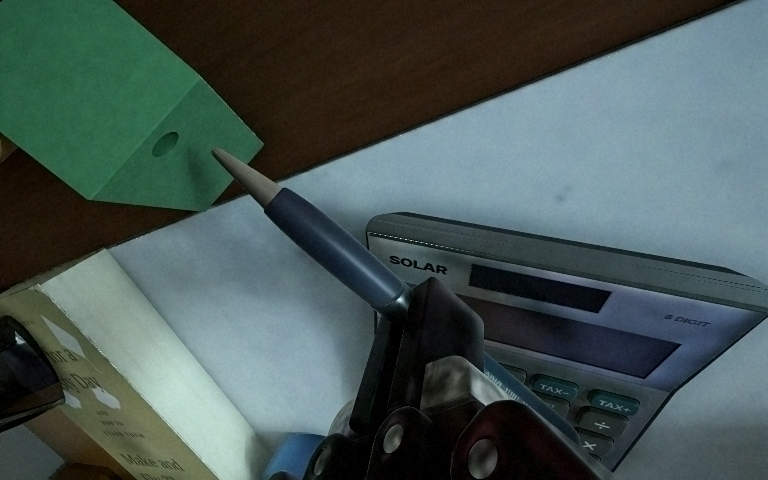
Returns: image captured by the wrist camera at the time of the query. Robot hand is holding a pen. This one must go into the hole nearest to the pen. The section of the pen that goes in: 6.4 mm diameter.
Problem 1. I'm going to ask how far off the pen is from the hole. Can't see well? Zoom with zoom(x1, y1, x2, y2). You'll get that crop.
zoom(100, 90, 310, 300)
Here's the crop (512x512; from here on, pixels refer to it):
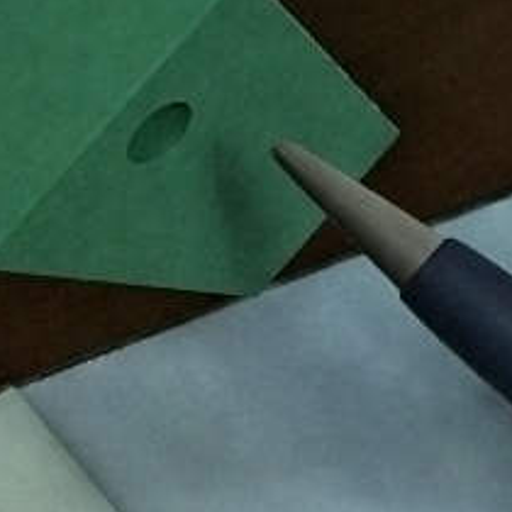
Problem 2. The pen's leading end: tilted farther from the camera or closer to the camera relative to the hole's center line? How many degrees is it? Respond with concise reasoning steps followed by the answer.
If it were straight, the pen would be seen about 69° from end-on
It's seen about 80° from end-on
Its tail end leans 80 - 69 = 11° farther from the camera, so its leading end points closer to the camera
Final answer: 11° closer
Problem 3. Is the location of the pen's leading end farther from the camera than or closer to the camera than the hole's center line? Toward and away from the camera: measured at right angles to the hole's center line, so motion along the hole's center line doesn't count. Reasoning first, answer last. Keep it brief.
Leading end at (274, 143), hole at (159, 133)
Gap along the axis ≈ 8.7 mm
Pushed straight in, it lands at (195, 77)
Its miss has a component of 13.7 px closer to the camera
Scale that way ≈ 5.55 px/mm
Offset = 13.7 / 5.55 = 2.5 mm
Final answer: closer
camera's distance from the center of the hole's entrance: 9.7 cm
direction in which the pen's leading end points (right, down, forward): [-0.71, -0.64, -0.29]
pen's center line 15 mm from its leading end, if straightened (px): (406, 253)
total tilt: 10°
